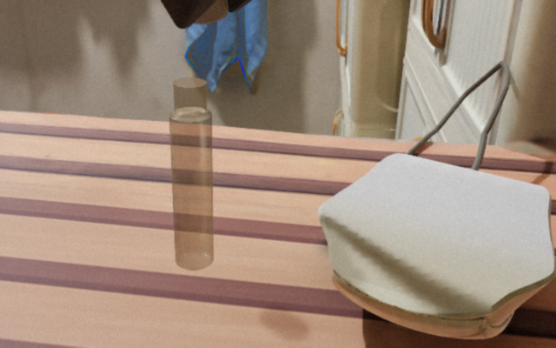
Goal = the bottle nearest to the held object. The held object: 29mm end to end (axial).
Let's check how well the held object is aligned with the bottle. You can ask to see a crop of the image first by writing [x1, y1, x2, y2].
[100, 0, 260, 160]
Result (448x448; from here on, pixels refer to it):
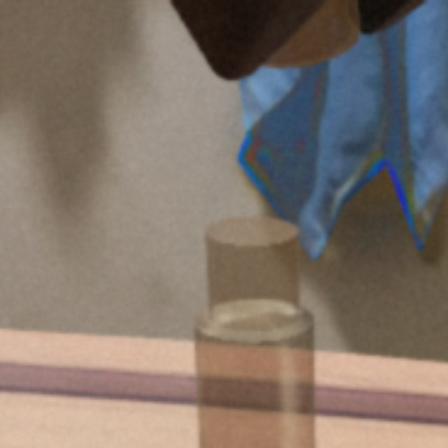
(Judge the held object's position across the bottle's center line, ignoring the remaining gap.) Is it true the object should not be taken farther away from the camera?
No
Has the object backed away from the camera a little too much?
No
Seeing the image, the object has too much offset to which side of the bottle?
The right
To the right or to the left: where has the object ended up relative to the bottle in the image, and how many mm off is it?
To the right, 5.0 mm
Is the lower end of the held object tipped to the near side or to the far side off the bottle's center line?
Far side
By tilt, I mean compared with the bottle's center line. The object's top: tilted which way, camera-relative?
Toward the camera.
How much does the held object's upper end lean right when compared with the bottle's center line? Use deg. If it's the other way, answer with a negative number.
-6
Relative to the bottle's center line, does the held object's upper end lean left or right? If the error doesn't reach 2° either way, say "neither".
Left
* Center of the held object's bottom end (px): (292, 37)
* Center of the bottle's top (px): (252, 230)
